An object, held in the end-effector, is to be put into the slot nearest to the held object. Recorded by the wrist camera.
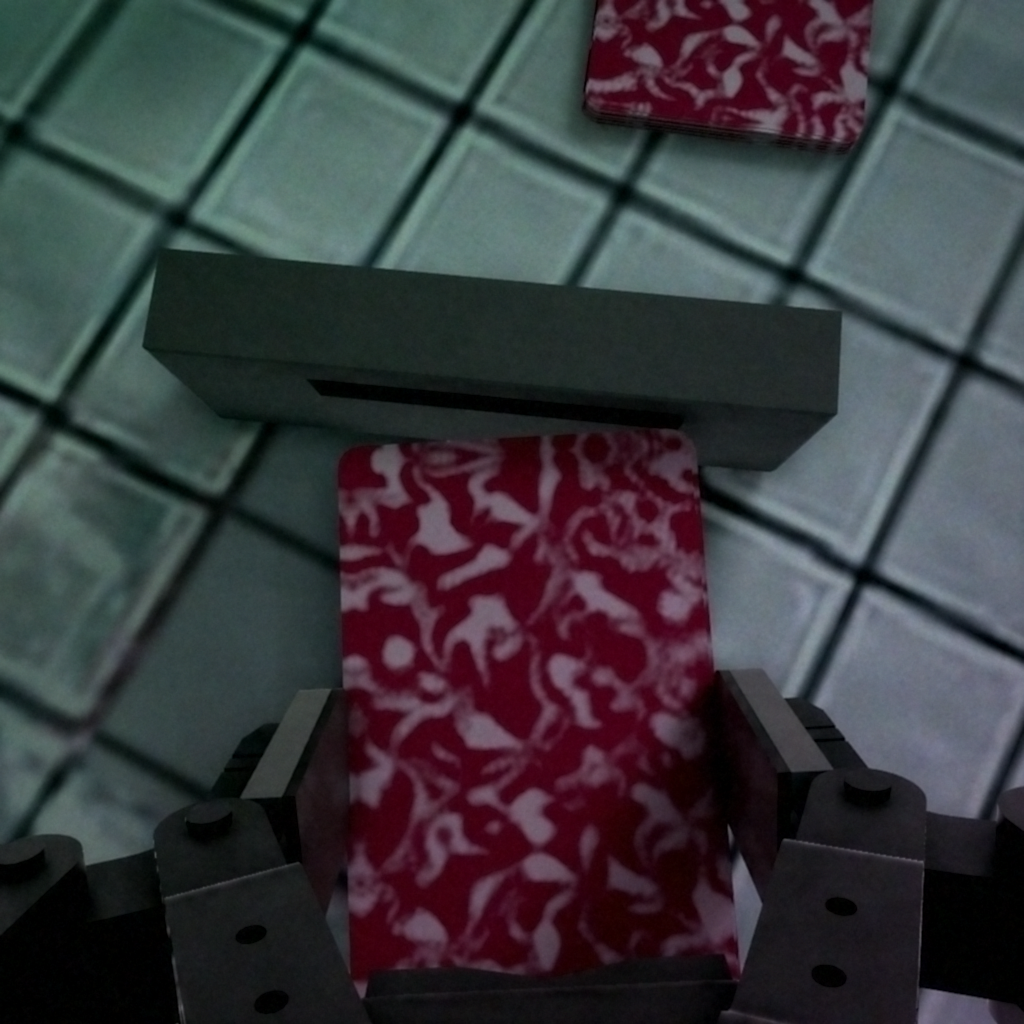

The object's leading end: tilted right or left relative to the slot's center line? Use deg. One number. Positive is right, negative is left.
-9
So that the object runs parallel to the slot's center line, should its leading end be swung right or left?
Right
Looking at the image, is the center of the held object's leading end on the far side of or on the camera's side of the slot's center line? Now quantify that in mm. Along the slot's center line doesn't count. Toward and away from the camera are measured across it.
2 mm to the camera's side
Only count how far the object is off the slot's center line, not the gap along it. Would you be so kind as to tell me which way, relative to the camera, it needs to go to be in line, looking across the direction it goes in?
Away from the camera
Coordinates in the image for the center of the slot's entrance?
(496, 405)
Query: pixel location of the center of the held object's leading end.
(516, 439)
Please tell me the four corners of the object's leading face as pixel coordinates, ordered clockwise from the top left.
(343, 445), (685, 427), (681, 434), (348, 451)
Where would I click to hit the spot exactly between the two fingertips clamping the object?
(533, 744)
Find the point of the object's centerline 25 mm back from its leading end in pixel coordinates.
(524, 590)
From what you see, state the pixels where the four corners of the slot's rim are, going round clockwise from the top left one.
(305, 378), (687, 415), (679, 430), (316, 395)
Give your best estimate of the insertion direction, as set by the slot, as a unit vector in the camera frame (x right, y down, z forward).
[0.10, -0.98, 0.18]
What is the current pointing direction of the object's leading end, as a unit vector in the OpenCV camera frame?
[-0.05, -0.98, 0.18]
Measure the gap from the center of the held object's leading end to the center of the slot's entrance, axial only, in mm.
6
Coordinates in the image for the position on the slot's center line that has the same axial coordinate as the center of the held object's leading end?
(492, 439)
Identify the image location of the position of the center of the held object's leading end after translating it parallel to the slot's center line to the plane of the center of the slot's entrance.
(520, 404)
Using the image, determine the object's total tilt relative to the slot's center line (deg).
9
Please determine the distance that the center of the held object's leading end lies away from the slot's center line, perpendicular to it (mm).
4
